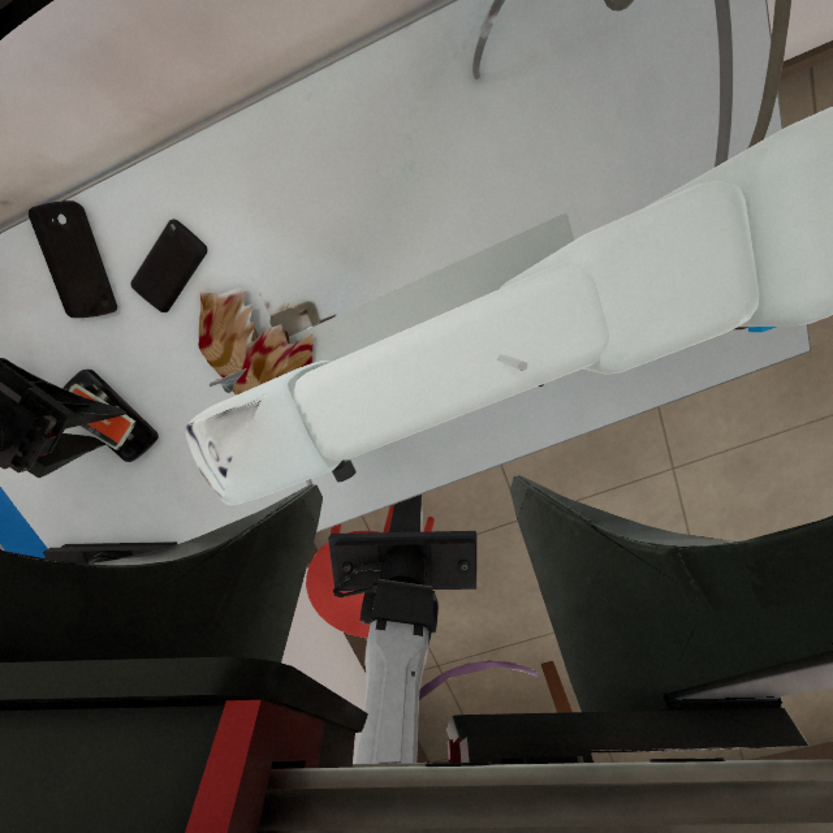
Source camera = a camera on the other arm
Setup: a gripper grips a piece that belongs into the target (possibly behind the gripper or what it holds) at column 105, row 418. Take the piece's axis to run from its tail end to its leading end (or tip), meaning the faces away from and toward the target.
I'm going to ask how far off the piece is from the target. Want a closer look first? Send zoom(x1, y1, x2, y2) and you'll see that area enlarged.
zoom(30, 330, 170, 470)
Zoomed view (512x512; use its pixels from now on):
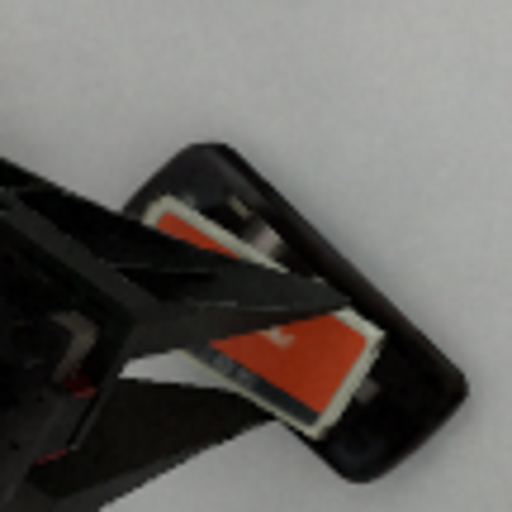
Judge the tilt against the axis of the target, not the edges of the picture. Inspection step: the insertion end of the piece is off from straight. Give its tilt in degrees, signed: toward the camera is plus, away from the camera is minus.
-3°
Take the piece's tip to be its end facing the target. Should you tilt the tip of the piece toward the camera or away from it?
toward
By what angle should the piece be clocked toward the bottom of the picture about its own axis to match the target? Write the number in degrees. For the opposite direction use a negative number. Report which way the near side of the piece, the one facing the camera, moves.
10
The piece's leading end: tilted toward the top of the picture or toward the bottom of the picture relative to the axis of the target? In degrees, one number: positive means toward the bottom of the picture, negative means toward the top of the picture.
-4
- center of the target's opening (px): (276, 323)
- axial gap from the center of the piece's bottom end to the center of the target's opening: 6.9 mm
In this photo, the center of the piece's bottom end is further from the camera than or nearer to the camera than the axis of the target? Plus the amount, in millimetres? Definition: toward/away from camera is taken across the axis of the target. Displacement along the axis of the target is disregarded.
further, 2.7 mm
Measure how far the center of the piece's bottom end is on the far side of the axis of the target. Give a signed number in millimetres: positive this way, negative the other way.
2.7
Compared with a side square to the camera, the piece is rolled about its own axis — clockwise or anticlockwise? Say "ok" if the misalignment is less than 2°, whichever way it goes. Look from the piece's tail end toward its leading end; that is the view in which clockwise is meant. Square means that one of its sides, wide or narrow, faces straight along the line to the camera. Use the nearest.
anticlockwise
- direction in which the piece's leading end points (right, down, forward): [-0.04, -0.31, 0.95]
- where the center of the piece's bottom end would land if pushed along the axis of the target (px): (264, 313)
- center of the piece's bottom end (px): (247, 317)
